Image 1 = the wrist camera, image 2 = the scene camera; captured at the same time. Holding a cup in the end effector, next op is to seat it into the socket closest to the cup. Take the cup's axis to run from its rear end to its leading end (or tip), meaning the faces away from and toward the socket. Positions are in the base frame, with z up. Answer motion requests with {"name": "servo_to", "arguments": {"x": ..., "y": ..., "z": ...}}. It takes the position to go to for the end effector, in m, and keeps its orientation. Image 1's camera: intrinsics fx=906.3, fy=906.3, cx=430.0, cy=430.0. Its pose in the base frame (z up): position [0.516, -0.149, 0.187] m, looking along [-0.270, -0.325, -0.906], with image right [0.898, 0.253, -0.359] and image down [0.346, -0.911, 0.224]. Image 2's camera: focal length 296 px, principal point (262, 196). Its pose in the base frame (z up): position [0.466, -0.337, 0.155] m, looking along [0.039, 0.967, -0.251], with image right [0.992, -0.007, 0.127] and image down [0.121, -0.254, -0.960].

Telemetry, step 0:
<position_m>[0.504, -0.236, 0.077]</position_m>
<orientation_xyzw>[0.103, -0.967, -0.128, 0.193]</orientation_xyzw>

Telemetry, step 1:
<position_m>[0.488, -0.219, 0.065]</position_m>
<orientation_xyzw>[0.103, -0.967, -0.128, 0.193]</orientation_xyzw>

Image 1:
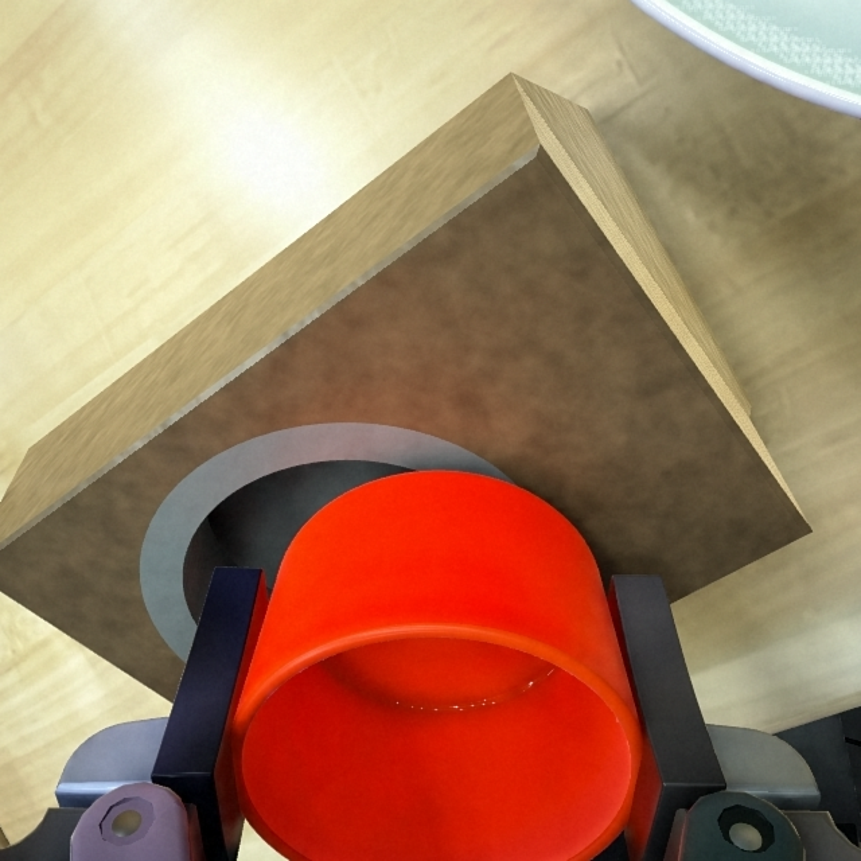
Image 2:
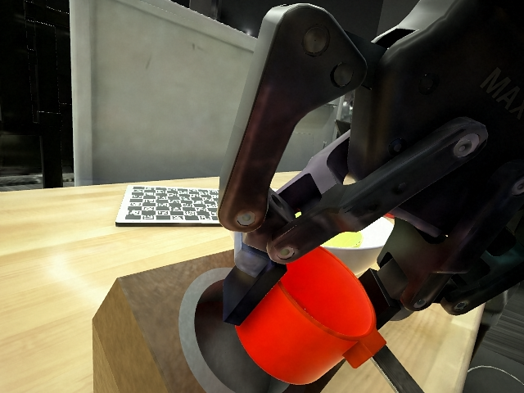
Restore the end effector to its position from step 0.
{"name": "servo_to", "arguments": {"x": 0.504, "y": -0.236, "z": 0.077}}
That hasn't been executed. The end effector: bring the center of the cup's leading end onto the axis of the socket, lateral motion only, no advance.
{"name": "servo_to", "arguments": {"x": 0.476, "y": -0.225, "z": 0.070}}
